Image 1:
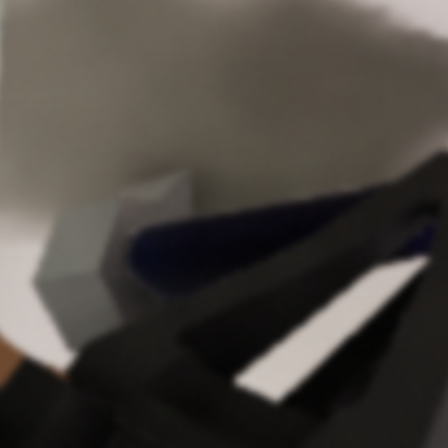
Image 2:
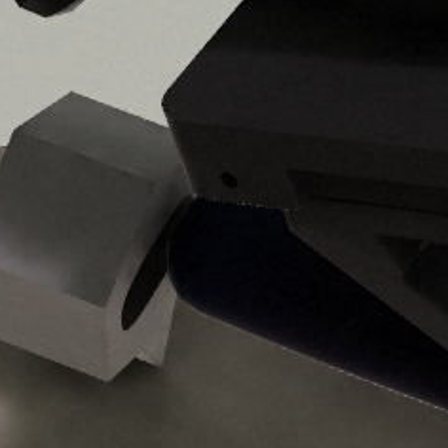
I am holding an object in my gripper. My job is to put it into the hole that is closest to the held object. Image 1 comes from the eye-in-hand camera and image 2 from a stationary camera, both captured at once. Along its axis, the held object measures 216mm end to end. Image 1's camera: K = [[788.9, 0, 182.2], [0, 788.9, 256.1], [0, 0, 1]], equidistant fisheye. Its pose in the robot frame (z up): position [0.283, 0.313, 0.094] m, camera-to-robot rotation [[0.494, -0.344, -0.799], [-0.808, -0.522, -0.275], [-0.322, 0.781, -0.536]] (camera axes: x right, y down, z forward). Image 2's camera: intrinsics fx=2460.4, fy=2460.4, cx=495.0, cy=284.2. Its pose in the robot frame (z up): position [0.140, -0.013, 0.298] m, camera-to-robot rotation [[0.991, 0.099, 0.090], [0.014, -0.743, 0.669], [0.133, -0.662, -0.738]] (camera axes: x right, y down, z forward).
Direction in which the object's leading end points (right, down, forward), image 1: [-0.78, 0.15, 0.60]
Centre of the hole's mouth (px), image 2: x=158, y=261
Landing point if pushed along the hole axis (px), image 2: x=174, y=220
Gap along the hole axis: 1.2 mm
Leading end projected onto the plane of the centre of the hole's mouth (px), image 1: x=139, y=271
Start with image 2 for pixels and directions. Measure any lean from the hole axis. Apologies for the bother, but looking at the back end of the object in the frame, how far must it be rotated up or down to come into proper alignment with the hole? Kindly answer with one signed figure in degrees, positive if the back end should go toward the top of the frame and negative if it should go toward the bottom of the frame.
+4°
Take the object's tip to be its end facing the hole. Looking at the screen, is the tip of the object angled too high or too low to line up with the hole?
Too high
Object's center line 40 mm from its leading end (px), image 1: x=283, y=244
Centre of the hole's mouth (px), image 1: x=159, y=270
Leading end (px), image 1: x=142, y=271
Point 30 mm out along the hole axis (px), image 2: x=324, y=325
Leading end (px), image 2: x=180, y=222
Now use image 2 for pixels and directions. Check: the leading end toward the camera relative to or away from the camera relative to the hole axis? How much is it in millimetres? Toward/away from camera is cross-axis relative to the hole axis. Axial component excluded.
0.0 mm
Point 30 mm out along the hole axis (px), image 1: x=255, y=252
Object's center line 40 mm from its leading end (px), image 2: x=397, y=322
